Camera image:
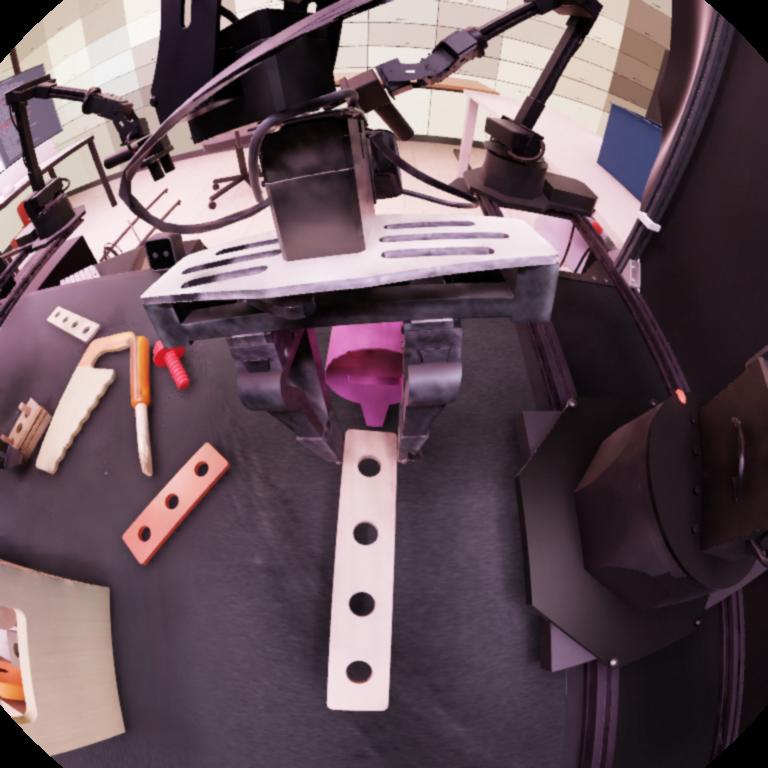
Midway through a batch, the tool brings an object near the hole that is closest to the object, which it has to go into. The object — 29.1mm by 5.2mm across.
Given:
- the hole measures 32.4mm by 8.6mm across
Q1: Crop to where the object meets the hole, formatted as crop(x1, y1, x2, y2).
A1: crop(220, 190, 580, 550)
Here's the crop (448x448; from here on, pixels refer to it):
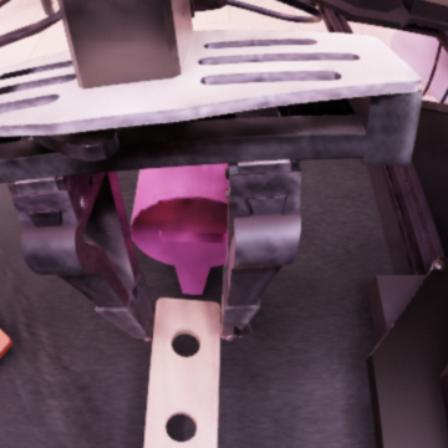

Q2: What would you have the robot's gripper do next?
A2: Turn the object 4° anticlockwise, as seen from its back end. Then push it straight in.

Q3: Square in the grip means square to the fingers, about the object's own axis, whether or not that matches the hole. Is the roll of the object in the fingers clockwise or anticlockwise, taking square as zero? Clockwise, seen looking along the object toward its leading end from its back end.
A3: Clockwise

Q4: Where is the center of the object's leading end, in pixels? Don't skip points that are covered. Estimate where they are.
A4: (188, 301)

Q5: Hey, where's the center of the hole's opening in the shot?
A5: (192, 237)

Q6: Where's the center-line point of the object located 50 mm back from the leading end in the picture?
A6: (182, 410)

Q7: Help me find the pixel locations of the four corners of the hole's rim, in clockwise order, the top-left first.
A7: (159, 231), (225, 233), (224, 243), (160, 240)

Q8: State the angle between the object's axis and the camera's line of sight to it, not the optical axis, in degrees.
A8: 64°

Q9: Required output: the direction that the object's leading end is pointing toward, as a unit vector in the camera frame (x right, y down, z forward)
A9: [0.04, -0.83, 0.56]

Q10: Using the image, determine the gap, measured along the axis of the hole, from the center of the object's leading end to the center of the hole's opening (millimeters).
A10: 34.6 mm

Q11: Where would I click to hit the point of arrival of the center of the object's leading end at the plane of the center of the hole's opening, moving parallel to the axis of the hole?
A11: (192, 238)
